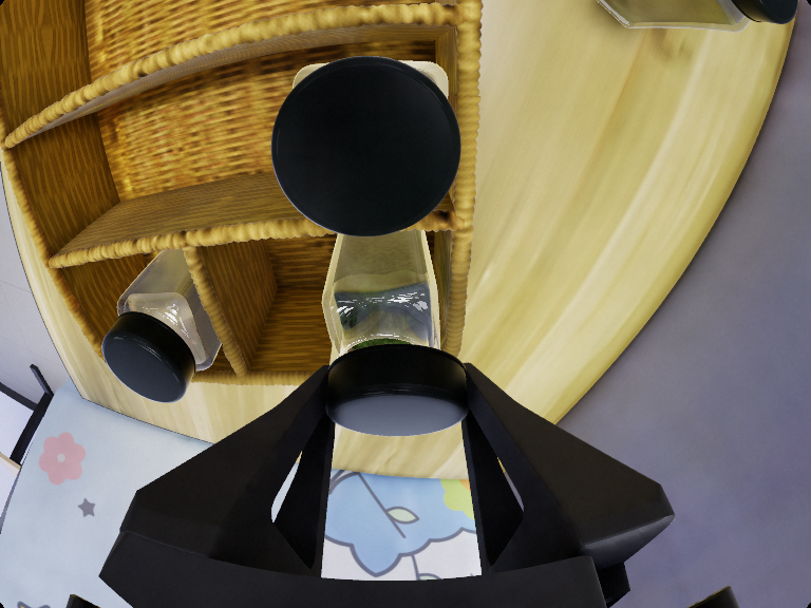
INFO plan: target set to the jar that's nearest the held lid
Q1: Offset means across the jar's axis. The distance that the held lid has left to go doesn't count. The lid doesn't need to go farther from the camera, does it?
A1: Yes, it does.
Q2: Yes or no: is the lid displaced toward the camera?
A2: Yes
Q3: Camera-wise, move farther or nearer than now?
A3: Farther
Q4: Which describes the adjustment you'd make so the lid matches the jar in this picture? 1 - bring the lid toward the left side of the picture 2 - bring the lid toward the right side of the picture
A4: 1
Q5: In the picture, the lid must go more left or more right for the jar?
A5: More left
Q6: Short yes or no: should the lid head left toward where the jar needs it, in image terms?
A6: Yes
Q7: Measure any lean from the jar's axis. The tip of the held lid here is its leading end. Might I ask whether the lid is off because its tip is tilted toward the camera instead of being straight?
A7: Yes
